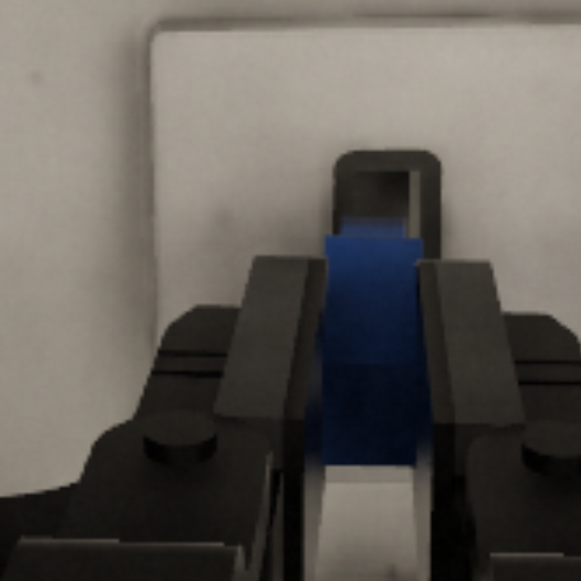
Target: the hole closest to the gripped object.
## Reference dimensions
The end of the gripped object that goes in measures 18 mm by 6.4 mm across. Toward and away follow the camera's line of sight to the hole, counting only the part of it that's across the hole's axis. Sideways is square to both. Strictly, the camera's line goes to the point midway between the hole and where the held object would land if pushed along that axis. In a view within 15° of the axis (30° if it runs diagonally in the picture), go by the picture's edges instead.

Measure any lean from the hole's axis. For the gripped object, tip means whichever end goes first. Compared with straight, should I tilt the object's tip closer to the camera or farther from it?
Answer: Farther from the camera.
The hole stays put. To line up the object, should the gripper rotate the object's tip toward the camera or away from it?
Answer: Rotate the tip 3° away from the camera.
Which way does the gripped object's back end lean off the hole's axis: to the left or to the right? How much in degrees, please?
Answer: left, 8 deg
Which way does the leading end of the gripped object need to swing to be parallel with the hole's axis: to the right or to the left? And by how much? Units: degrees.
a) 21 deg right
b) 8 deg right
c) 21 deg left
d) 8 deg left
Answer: d
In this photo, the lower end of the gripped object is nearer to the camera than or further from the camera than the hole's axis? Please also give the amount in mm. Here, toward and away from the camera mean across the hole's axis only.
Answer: further, 0.8 mm
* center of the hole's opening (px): x=387, y=258
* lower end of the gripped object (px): x=371, y=299
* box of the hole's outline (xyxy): [352, 169, 422, 345]
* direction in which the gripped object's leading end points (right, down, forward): [0.04, -0.25, 0.97]
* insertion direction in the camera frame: [-0.07, -0.15, 0.99]
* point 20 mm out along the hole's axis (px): x=410, y=310
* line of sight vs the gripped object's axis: 22 deg
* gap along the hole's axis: 9.6 mm
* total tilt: 8 deg
